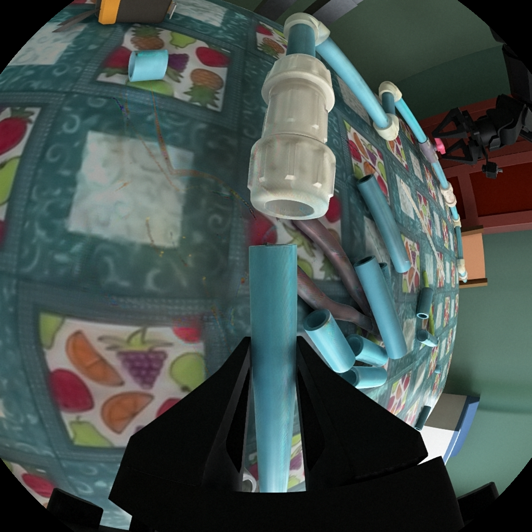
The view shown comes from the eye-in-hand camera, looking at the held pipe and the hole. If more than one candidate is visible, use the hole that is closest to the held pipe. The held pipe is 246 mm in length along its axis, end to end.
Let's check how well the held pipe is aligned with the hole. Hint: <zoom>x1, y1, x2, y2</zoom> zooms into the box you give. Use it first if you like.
<zoom>120, 150, 420, 450</zoom>
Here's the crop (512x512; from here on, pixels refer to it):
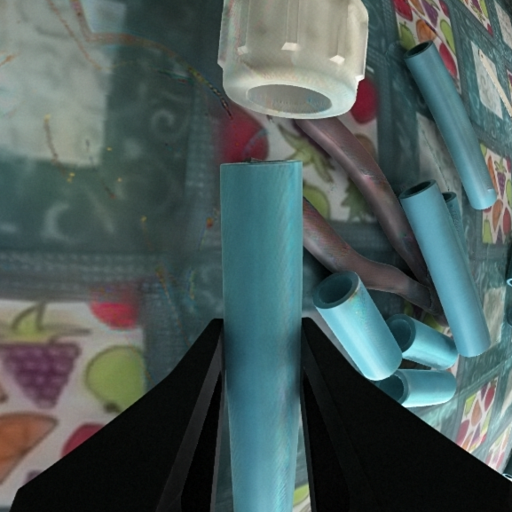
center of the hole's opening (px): (288, 100)
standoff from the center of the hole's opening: 16.5 mm
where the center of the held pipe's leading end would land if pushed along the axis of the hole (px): (268, 98)

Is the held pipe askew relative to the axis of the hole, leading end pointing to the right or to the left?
left

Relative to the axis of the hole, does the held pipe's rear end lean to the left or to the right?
right

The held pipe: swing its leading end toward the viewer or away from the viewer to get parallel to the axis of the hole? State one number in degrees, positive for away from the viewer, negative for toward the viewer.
10

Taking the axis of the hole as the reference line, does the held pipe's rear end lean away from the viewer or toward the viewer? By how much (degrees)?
away, 10°
